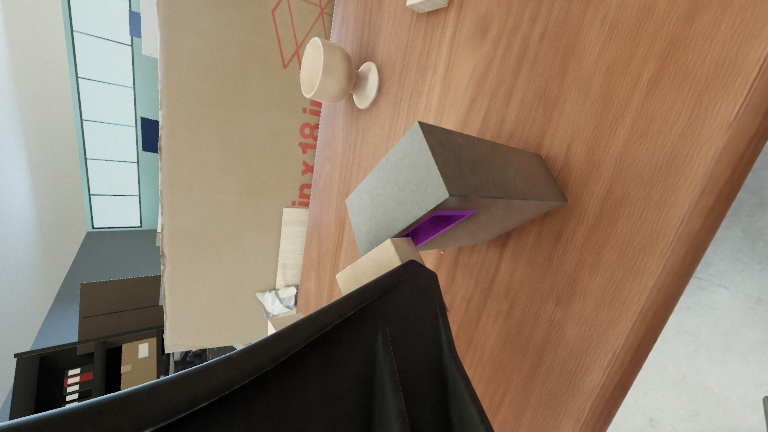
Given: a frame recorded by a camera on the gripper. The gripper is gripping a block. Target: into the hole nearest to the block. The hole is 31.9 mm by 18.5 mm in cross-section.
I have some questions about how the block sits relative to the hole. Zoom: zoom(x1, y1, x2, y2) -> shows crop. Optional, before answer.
zoom(160, 92, 500, 432)
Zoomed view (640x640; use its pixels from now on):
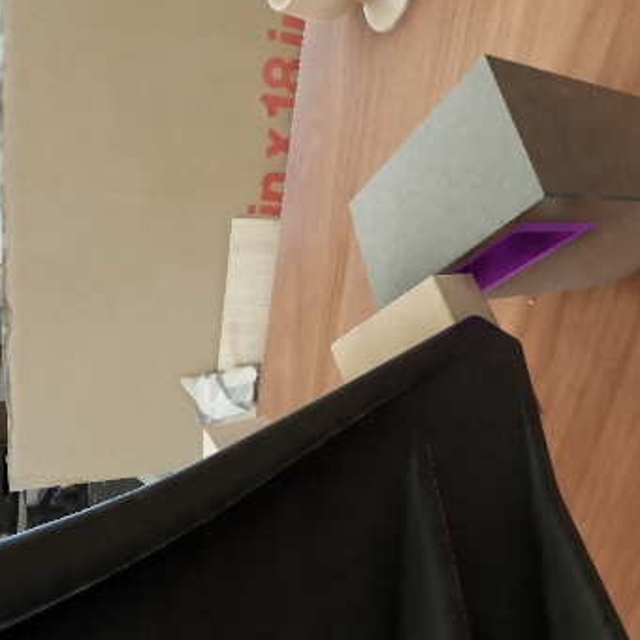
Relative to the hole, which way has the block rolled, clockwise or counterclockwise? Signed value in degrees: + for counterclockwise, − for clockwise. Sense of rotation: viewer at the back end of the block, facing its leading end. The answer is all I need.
-16
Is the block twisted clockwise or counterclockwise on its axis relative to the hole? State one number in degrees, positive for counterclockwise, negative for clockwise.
-16
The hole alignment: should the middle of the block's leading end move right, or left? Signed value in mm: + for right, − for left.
21
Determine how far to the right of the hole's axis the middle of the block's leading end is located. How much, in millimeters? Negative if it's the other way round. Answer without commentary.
-21
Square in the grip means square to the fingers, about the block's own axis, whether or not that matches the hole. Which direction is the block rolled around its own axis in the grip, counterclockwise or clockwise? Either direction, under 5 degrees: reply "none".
clockwise
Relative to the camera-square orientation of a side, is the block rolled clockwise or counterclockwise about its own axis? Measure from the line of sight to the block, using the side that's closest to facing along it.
counterclockwise
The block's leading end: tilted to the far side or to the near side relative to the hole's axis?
near side
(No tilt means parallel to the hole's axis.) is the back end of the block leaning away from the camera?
yes
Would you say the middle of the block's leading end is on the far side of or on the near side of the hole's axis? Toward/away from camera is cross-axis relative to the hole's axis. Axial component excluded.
near side
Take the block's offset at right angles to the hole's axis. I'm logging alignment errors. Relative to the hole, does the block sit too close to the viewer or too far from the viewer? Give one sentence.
It sits too close to the viewer.
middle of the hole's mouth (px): [493, 267]
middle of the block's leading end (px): [400, 308]
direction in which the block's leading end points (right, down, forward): [-0.42, -0.85, 0.32]
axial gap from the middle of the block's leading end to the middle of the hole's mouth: 3 mm
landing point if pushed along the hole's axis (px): [395, 293]
